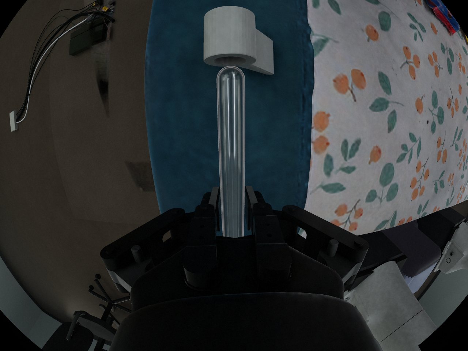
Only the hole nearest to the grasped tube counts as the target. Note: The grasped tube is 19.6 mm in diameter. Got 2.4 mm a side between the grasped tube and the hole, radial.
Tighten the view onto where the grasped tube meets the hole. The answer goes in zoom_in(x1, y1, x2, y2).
zoom_in(170, 40, 310, 180)
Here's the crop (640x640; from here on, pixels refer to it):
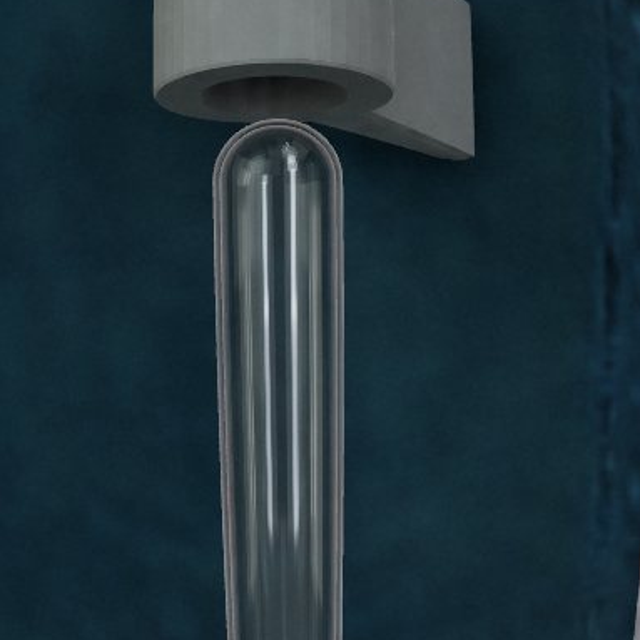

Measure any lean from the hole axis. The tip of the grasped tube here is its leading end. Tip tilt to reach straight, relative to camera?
3° away from the camera.

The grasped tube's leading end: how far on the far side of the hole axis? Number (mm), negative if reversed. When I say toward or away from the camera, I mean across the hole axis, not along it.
-8.0

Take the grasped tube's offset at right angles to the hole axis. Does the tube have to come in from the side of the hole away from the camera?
No

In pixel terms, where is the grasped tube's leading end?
(277, 119)

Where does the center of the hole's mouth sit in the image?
(274, 96)

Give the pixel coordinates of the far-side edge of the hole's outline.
(274, 114)

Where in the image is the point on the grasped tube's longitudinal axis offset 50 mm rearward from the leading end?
(281, 434)

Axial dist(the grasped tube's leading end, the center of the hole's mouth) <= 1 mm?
no

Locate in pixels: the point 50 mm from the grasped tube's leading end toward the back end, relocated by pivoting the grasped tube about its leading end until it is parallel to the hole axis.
(281, 437)

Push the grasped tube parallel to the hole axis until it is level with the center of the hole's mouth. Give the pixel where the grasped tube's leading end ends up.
(276, 83)

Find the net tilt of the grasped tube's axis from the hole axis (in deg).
3°
